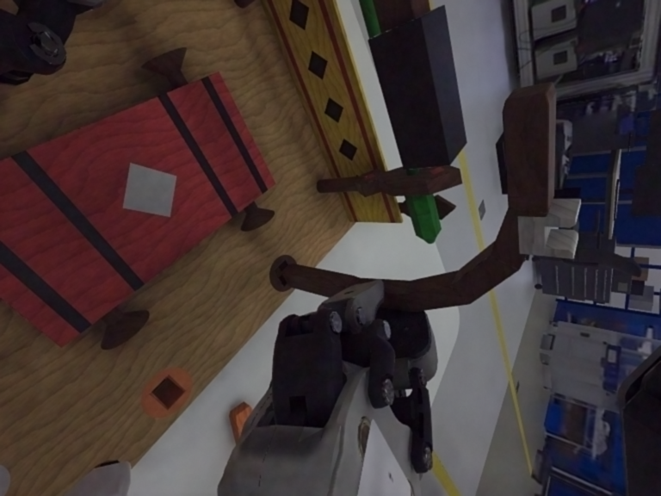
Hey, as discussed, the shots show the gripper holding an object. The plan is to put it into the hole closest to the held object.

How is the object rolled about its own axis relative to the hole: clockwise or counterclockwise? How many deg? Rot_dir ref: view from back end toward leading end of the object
0 deg
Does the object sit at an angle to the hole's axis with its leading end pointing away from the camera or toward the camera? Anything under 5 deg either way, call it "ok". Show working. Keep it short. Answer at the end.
If it were straight, the object would be seen about 42° from end-on
It's seen about 43° from end-on
Its back end leans 43 - 42 = 1° away from the camera, so its leading end points toward the camera
=> ok
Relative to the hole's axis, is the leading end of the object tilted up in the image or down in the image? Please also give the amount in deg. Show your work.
Leading end at x=288, y=274
50 mm back along its center line: x=339, y=286
If it were straight, that would be at x=338, y=284
The difference has a component of 1.8 px down in the image
At about 1.55 px/mm, that's 1.8 / 1.55 = 1.2 mm
Its back end leans asin(1.2 / 50) = 1° that way, so its leading end points up in the image
=> 1 deg up
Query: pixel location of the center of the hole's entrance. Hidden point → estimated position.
x=284, y=273
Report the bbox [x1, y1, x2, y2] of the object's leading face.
[280, 263, 295, 285]
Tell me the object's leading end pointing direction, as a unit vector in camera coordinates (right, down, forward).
[-0.75, -0.10, 0.65]
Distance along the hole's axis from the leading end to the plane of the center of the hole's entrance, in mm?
2.3 mm
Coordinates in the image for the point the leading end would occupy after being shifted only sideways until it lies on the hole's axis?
x=286, y=273
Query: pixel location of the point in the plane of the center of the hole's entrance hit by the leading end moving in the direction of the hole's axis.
x=286, y=274
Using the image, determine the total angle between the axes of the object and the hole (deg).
2
